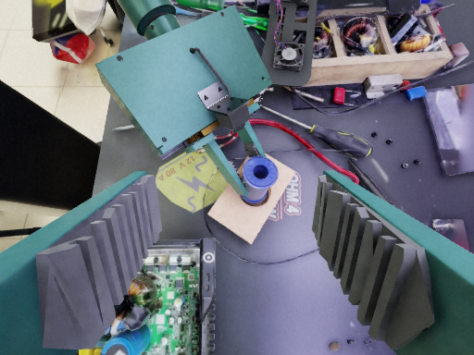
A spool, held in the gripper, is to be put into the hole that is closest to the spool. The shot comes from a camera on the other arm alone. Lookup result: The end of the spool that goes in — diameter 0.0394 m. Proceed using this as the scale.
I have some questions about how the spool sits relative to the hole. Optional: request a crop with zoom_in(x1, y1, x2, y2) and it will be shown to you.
zoom_in(230, 120, 330, 220)
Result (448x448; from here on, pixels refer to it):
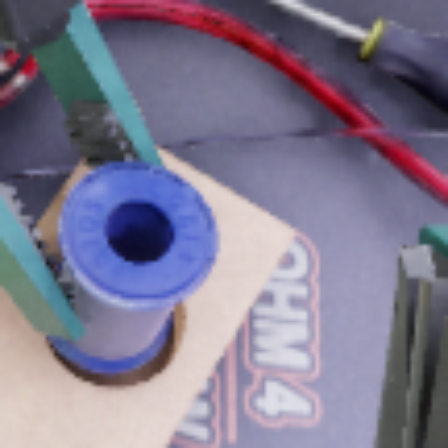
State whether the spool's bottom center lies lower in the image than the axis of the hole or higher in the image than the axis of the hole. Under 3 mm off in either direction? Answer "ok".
ok
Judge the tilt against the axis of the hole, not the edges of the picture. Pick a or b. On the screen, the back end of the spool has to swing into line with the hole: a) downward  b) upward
a
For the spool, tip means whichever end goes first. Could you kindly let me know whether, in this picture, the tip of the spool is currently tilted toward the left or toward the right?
The tip is tilted toward the left.
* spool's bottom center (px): (106, 309)
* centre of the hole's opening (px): (113, 315)
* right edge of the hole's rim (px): (186, 315)
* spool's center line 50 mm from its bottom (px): (139, 237)
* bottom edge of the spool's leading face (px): (109, 374)
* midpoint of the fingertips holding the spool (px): (115, 281)
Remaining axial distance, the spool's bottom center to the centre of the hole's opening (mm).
Unclear from nearly end-on: probably 0 to 24 mm. A look from the side would help.
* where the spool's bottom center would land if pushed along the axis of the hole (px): (105, 313)
